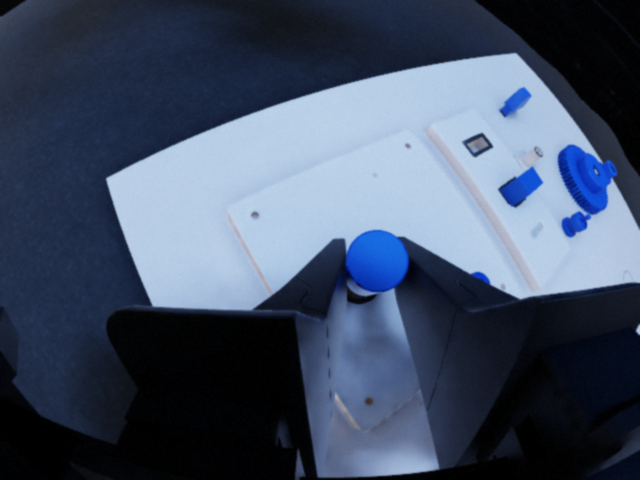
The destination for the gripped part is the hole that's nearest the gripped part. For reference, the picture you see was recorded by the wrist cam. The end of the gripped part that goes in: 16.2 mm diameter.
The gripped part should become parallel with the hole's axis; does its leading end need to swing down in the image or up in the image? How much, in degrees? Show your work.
Leading end at [365, 276]
30 mm back along its center line: [370, 268]
If it were straight, that would be at [394, 254]
The difference has a component of 13.9 px down in the image
At about 3.02 px/mm, that's 13.9 / 3.02 = 4.6 mm
Its rear end leans asin(4.6 / 30) = 9° that way, so its leading end points up in the image
Answer: Down, 9°
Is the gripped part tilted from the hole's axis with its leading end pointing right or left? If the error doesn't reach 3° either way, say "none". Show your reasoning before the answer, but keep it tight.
Leading end at [365, 276]
30 mm back along its center line: [370, 268]
If it were straight, that would be at [394, 254]
The difference has a component of 22.7 px left
At about 2.91 px/mm, that's 22.7 / 2.91 = 7.8 mm
Its rear end leans asin(7.8 / 30) = 15° that way, so its leading end points right
Answer: Right
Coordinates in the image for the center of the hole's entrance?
[357, 278]
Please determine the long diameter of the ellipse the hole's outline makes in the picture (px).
41 px
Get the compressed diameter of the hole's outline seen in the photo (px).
38 px
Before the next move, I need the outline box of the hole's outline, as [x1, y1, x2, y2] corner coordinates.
[337, 258, 376, 298]
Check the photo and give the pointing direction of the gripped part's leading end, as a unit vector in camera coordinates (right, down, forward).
[0.08, 0.19, 0.98]
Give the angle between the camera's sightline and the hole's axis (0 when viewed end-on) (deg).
22°
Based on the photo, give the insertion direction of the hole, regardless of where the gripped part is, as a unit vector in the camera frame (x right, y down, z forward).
[-0.19, 0.33, 0.92]
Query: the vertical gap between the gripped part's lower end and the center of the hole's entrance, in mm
4.7 mm
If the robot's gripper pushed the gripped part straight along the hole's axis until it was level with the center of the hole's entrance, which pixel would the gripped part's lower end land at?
[361, 278]
